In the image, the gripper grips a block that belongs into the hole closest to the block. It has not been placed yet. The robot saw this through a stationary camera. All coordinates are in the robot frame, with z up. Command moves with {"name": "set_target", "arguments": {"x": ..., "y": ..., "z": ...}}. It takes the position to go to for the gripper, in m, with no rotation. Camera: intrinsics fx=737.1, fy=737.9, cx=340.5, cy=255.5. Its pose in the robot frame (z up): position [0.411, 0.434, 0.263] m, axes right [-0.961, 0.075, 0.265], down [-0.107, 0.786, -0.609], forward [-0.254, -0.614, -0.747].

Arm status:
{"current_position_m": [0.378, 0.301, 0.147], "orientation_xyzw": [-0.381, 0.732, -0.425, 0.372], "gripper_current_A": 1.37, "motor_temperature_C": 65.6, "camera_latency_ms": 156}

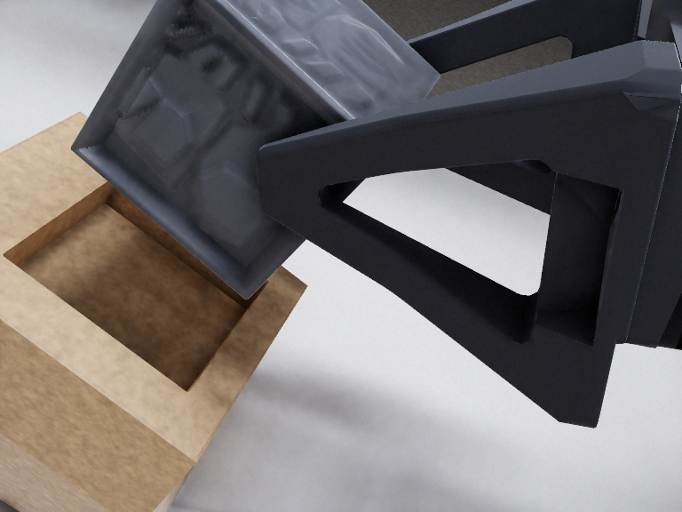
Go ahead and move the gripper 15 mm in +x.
{"name": "set_target", "arguments": {"x": 0.393, "y": 0.301, "z": 0.147}}
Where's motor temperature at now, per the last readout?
65.6 C
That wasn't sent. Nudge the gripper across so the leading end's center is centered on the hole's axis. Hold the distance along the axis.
{"name": "set_target", "arguments": {"x": 0.379, "y": 0.303, "z": 0.148}}
